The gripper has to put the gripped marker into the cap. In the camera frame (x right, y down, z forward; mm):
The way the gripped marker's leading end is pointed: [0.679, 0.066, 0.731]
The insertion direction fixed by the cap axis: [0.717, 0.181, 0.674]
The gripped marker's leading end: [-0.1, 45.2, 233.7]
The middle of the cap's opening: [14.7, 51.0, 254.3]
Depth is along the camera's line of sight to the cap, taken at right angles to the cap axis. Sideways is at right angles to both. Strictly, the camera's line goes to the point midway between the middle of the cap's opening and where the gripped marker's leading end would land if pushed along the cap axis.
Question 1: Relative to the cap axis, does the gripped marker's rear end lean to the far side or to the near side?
near side
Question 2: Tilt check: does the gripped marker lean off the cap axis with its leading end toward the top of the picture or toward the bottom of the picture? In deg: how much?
7 degrees up
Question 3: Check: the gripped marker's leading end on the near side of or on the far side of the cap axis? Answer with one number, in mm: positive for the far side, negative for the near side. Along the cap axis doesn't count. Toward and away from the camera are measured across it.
-5
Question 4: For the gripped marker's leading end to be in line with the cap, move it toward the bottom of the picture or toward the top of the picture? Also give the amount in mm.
1 mm down
